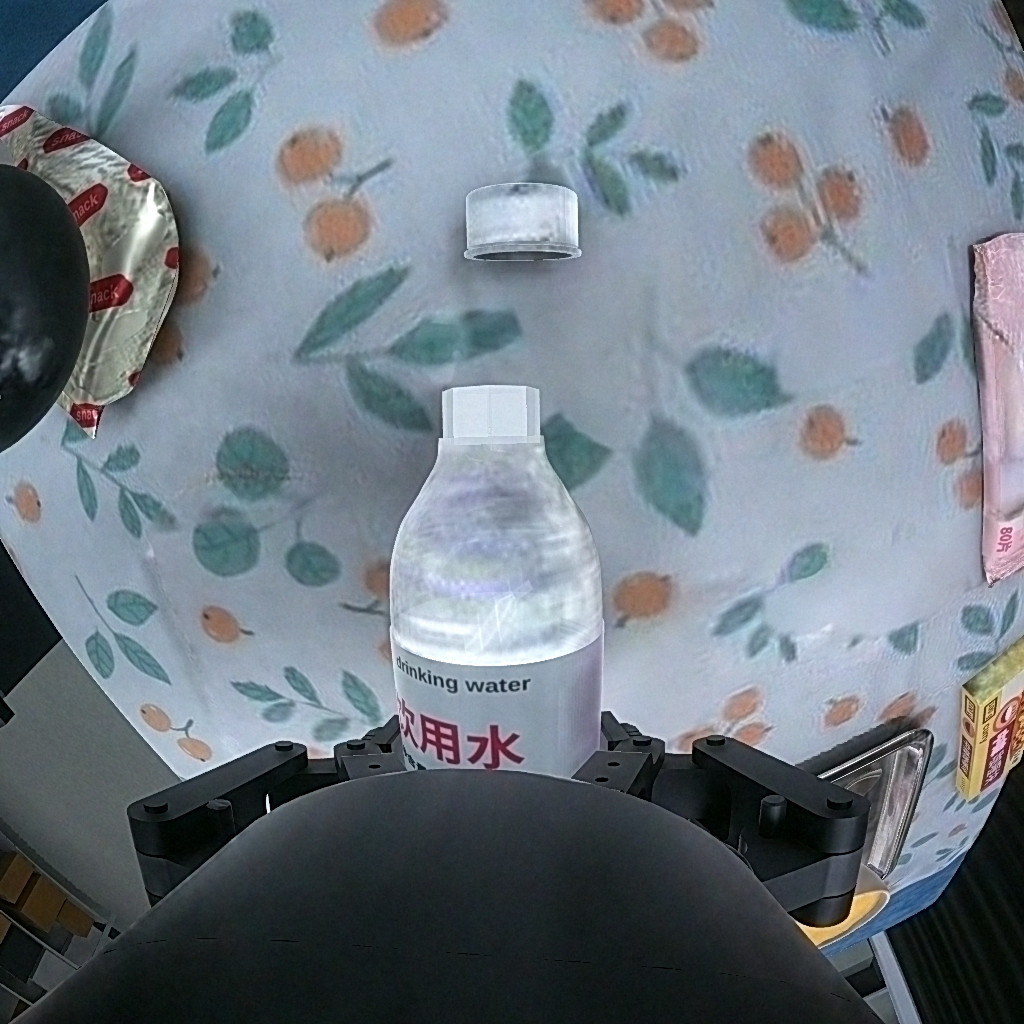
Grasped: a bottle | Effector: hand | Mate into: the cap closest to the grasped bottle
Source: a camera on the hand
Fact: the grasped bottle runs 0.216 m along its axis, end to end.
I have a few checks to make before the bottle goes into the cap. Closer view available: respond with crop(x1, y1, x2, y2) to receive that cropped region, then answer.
crop(270, 120, 860, 710)
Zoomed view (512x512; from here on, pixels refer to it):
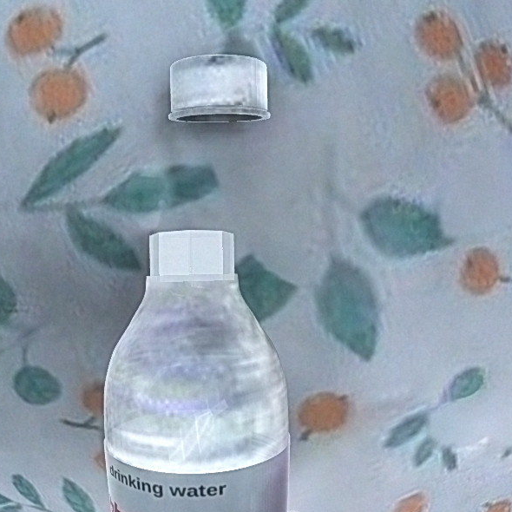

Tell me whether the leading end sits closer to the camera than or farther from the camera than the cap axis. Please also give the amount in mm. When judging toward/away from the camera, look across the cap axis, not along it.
Unclear from this view: probably between 14.0 mm closer and 0.0 mm. I'd look again from closer, or from another side.

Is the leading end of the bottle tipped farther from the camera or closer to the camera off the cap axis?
farther

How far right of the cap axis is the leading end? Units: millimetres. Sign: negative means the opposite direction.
-9.4

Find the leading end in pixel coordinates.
(191,234)

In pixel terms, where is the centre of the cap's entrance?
(219,118)

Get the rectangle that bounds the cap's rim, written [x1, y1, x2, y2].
[177, 113, 262, 121]

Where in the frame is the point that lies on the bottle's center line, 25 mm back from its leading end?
(193,316)

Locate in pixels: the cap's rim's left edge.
(176,119)

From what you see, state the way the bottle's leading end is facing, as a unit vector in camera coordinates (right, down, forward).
[-0.02, -0.99, -0.14]

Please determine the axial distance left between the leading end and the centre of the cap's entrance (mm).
36.0

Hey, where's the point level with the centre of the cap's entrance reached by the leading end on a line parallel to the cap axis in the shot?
(188,115)

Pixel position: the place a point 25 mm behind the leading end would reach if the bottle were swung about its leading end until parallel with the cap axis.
(193,312)
